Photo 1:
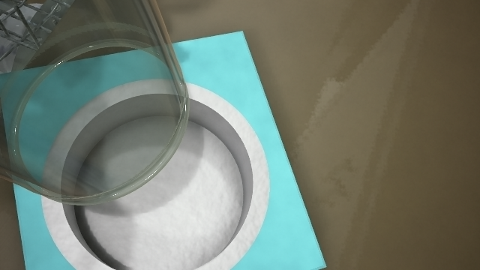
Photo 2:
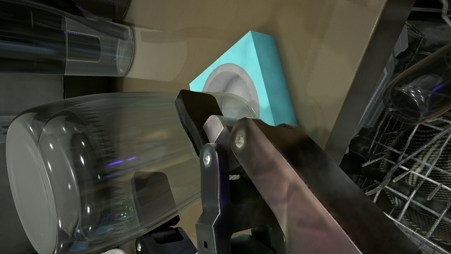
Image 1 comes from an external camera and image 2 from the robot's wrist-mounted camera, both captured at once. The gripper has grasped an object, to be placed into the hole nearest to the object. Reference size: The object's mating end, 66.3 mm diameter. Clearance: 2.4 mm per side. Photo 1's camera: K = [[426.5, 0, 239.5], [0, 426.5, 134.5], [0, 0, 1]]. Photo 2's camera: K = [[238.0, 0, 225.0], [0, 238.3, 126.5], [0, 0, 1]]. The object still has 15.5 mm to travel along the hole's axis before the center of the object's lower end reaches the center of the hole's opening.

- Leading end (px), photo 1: x=100, y=117
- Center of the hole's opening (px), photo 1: x=160, y=178
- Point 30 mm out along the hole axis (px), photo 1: x=159, y=154
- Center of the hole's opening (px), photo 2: x=225, y=111
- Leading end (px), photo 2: x=227, y=133
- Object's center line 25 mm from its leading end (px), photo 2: x=206, y=139
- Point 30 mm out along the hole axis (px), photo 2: x=196, y=112
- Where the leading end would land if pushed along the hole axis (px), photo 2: x=241, y=132
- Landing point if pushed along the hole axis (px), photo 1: x=106, y=132

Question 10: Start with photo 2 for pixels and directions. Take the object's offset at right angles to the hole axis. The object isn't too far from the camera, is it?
No, it isn't.

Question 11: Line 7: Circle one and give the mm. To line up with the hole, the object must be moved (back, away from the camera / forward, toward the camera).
Back, away from the camera, 20.6 mm

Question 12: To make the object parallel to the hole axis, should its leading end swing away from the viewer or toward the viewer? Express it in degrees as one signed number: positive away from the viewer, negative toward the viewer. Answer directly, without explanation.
-16

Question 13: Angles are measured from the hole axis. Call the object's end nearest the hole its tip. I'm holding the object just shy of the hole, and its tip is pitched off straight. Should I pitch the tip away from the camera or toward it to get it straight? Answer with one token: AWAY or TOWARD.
TOWARD

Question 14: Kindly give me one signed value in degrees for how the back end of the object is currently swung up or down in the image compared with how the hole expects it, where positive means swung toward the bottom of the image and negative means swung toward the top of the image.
+5°

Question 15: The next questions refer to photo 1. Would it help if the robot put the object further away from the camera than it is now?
No

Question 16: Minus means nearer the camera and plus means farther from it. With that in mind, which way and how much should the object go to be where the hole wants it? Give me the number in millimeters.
-22.9 mm
